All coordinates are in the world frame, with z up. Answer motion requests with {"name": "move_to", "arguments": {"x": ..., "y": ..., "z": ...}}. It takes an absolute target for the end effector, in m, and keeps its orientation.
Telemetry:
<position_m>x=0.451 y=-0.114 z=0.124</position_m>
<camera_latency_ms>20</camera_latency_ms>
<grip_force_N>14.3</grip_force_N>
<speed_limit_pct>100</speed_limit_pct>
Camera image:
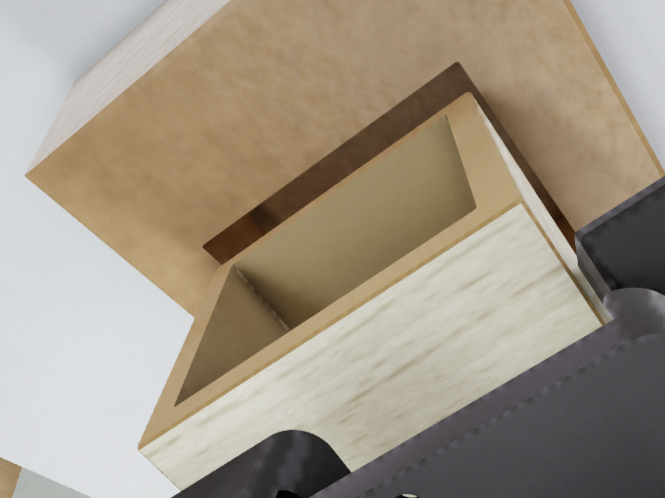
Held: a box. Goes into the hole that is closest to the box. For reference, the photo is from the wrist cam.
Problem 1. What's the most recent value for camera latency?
20 ms

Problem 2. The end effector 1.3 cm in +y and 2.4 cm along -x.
{"name": "move_to", "arguments": {"x": 0.427, "y": -0.101, "z": 0.124}}

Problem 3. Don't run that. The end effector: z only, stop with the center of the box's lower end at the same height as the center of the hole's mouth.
{"name": "move_to", "arguments": {"x": 0.451, "y": -0.114, "z": 0.111}}
